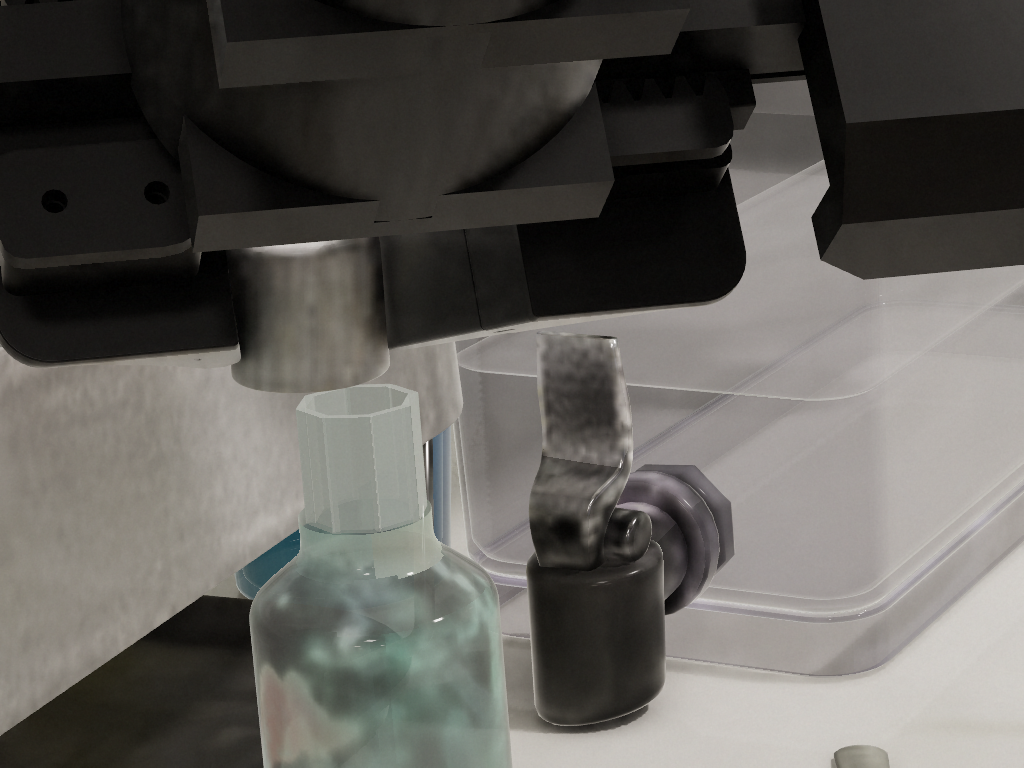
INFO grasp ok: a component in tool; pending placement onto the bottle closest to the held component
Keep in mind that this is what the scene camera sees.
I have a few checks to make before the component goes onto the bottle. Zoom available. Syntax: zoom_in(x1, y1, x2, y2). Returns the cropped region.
zoom_in(150, 190, 470, 510)
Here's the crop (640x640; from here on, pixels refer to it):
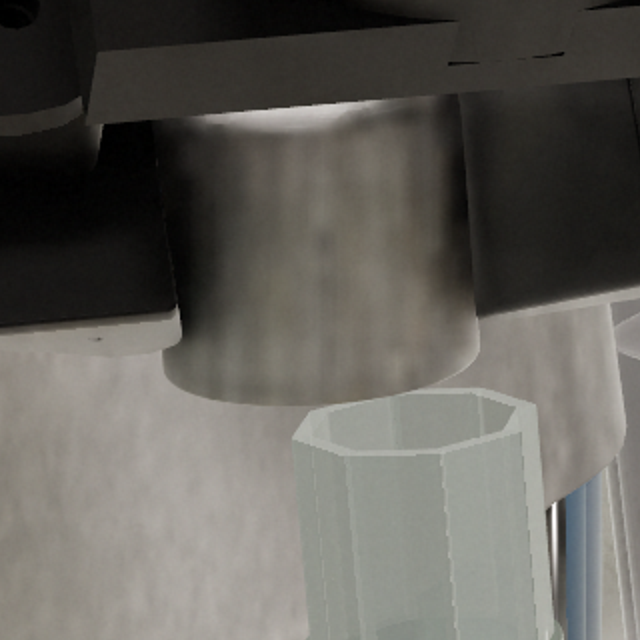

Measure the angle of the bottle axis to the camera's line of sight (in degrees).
74°

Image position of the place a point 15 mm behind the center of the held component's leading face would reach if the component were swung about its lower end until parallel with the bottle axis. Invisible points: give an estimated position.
(304, 161)

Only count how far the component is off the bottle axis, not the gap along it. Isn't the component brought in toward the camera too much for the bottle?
No

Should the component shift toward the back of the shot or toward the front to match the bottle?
Toward the front

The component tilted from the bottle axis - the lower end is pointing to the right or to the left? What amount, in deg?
left, 1°

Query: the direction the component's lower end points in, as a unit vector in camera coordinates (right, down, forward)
[0.05, 0.96, 0.29]

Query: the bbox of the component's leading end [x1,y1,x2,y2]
[164, 317, 479, 408]

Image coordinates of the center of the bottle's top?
(414, 421)

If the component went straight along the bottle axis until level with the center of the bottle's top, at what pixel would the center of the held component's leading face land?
(327, 416)

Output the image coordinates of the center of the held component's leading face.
(322, 361)

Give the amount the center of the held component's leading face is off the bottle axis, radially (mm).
7.1 mm
